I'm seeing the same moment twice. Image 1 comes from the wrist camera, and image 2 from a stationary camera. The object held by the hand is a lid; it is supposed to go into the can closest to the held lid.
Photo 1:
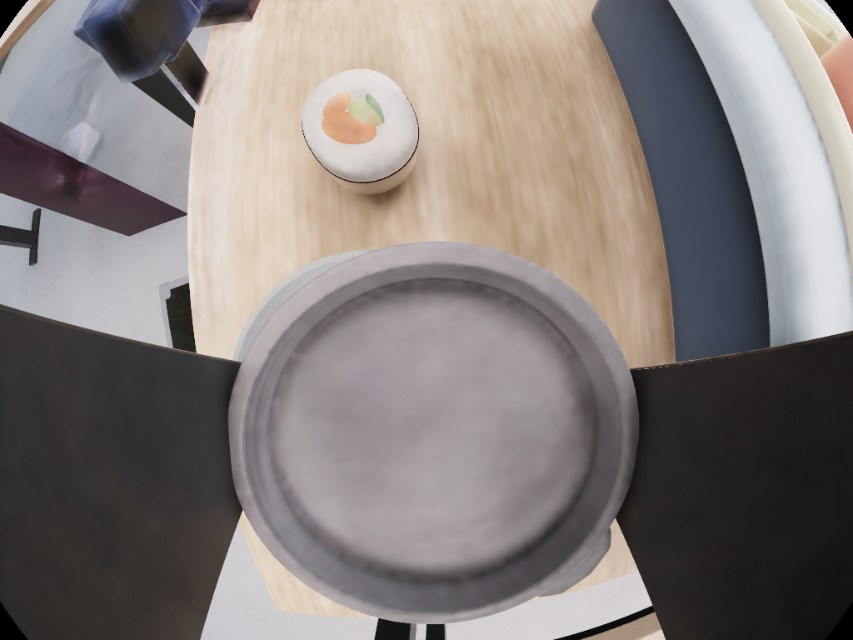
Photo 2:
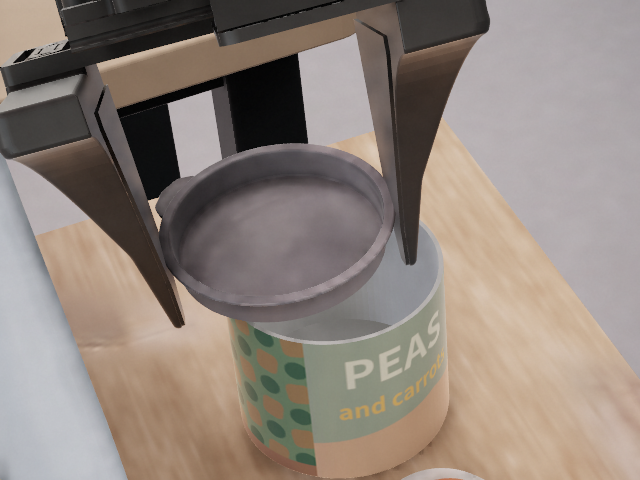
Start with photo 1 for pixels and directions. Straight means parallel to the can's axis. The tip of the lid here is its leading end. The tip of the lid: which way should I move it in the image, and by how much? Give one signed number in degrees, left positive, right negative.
-3°

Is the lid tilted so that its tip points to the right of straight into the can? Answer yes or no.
no

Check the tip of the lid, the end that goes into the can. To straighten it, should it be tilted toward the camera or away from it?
Toward the camera

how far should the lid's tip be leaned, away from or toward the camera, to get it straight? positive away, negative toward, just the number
-2°

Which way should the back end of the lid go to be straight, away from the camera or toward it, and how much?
Away from the camera, 2 degrees.

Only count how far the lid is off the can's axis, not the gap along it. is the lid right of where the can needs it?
yes

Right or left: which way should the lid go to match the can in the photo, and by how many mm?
Left, 13.4 mm
